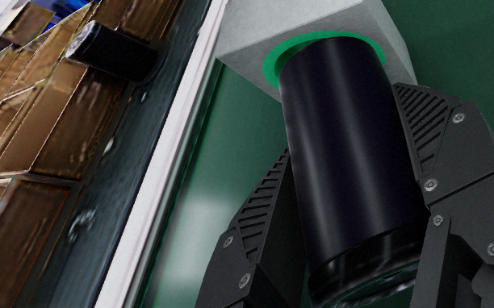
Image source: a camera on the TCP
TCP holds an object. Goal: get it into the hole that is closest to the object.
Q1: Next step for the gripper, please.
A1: Swing the object's back end 10° left and 5° away from the camera, pivoting on its leading end. Shift the object 2 mm left and 8 mm away from the camera. Then guide it straight in.
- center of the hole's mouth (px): [324, 68]
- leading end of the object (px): [329, 71]
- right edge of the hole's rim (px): [374, 63]
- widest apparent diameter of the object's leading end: 102 px
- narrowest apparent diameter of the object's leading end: 60 px
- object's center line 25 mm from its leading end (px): [340, 108]
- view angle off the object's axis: 55°
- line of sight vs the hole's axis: 59°
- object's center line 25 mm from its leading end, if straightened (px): [332, 111]
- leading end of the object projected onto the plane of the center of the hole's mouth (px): [328, 60]
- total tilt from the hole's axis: 11°
